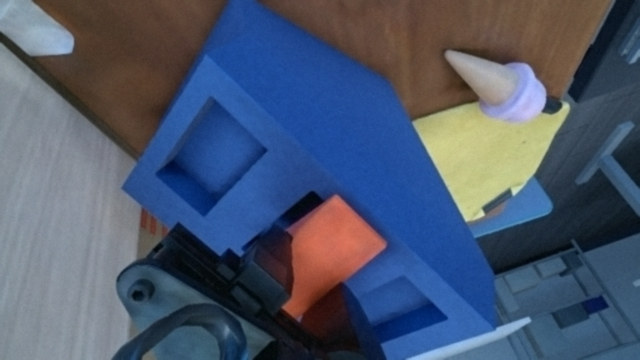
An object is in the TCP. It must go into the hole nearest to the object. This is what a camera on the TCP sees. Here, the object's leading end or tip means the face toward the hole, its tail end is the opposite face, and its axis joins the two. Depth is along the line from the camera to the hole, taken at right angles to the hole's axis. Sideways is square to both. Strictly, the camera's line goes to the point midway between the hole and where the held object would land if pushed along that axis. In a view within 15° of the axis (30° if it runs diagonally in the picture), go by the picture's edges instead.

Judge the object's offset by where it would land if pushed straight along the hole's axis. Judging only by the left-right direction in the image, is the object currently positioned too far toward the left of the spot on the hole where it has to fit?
No
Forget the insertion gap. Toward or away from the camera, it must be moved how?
Away from the camera
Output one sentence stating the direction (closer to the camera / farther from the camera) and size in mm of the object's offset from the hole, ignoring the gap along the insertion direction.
The object is 10.8 mm closer to the camera.
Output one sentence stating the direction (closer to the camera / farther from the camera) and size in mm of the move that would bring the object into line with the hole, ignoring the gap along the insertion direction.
Move it 10.8 mm farther from the camera.
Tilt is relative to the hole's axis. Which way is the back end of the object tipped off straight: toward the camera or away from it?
The back end is tipped away from the camera.
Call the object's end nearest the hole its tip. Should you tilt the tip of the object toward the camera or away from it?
away
